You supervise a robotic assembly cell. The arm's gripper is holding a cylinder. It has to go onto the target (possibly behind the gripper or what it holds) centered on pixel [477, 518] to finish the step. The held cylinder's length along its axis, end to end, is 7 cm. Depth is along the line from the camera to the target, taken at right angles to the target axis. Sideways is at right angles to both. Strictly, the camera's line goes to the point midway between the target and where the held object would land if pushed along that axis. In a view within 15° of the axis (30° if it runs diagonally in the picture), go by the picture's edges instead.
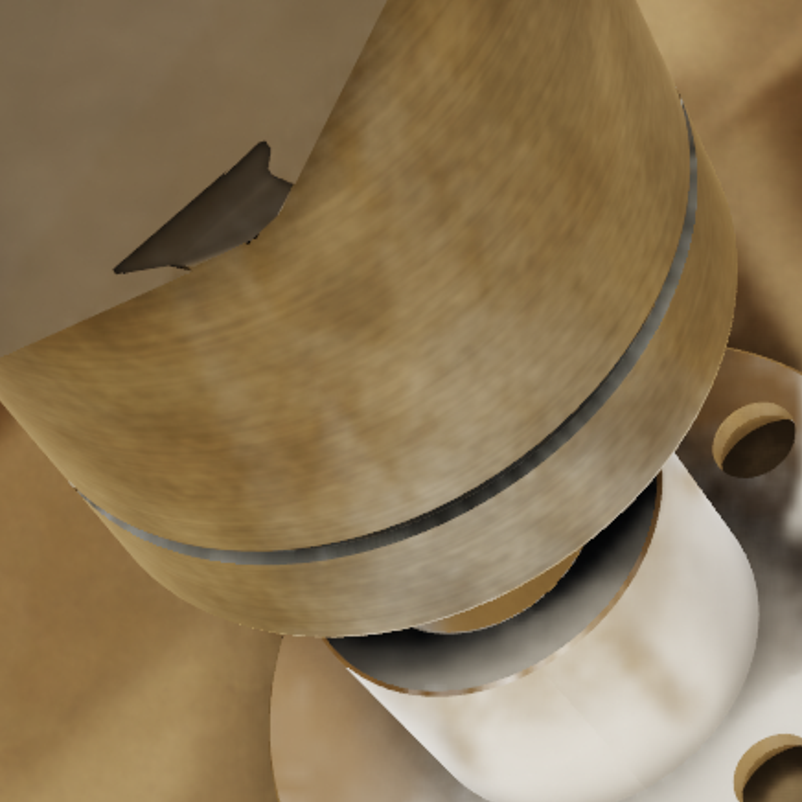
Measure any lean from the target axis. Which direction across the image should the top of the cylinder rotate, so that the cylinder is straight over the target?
Left
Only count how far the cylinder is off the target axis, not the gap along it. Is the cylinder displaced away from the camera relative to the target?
Yes
